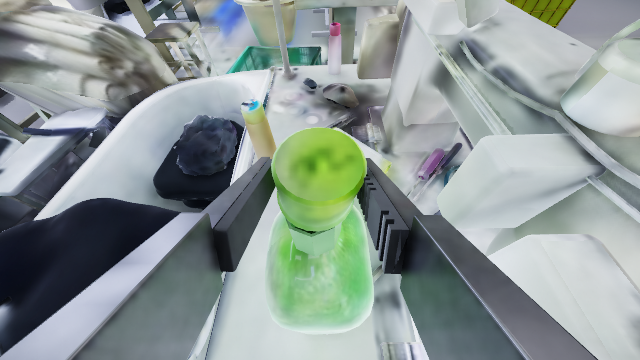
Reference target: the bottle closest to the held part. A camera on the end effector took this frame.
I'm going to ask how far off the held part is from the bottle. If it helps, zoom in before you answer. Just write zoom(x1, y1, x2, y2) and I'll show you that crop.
zoom(240, 100, 390, 250)
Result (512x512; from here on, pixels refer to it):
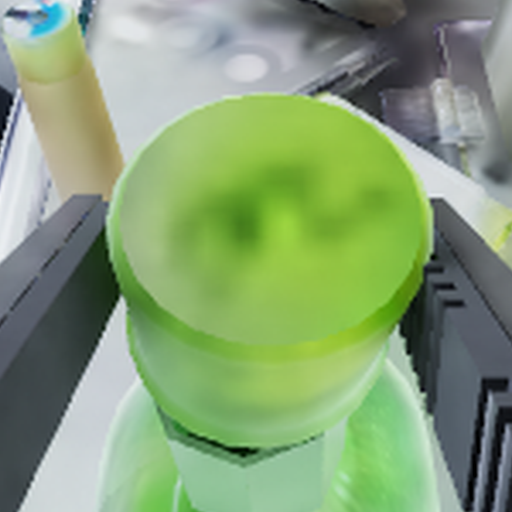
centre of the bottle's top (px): [246, 367]
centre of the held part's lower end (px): [258, 321]
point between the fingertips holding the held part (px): [259, 243]
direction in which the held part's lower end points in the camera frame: [-0.01, 0.46, 0.89]
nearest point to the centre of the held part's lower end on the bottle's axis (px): [243, 339]
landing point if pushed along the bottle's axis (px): [261, 349]
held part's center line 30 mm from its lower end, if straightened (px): [244, 174]
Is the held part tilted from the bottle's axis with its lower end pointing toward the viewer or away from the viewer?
away
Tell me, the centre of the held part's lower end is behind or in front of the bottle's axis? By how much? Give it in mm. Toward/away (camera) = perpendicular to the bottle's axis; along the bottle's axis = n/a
behind, 2.8 mm
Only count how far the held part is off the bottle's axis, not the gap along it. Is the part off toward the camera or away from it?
away
